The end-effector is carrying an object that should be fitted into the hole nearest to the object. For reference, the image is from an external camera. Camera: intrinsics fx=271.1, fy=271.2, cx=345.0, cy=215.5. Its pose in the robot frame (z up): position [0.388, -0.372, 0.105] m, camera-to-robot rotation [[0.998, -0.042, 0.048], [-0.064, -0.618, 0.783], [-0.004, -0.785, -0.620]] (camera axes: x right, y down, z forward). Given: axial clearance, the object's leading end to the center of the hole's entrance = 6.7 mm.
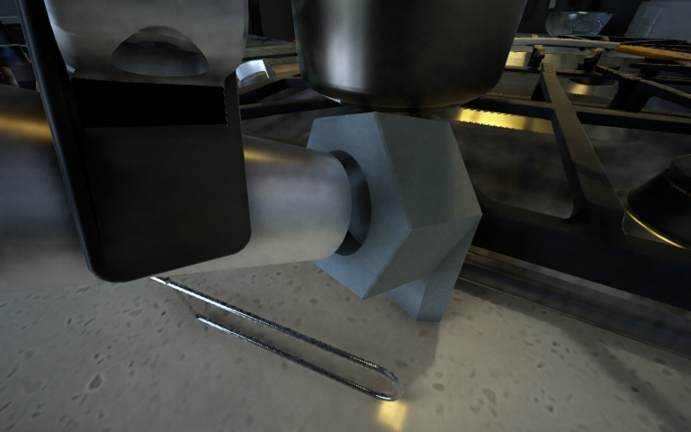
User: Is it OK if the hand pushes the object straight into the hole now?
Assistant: No. Swing the object's back end 7.4° toward the bottom of the picture and 5.3° away from the viewer, pivoting on its leading end. Then guide it straight in.

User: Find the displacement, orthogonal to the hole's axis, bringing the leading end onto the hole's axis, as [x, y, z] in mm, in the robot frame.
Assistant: [0.2, -0.3, 0.1]

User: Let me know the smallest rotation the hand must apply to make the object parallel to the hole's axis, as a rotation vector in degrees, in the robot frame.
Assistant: [4, -8, 0]

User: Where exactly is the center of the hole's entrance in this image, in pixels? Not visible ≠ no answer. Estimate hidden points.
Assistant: [336, 203]

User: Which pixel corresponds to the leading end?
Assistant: [316, 205]

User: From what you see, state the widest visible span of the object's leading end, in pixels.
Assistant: 108 px

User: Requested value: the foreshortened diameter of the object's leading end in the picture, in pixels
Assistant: 62 px

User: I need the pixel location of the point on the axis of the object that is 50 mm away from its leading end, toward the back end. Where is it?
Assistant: [74, 193]

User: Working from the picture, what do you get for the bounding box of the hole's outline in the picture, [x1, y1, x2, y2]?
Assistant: [310, 149, 371, 255]

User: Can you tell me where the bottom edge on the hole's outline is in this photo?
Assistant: [342, 255]

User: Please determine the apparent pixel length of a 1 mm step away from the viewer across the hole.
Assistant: 1.8

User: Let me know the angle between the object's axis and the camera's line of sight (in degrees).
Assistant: 55.5°

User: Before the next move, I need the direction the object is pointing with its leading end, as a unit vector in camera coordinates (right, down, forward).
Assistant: [0.76, 0.02, 0.65]

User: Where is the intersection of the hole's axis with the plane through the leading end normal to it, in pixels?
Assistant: [317, 205]

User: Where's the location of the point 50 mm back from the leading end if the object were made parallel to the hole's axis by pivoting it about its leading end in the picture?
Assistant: [80, 231]

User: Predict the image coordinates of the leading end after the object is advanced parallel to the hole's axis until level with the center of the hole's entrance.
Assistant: [335, 203]

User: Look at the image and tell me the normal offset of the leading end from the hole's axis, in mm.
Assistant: 0.4 mm
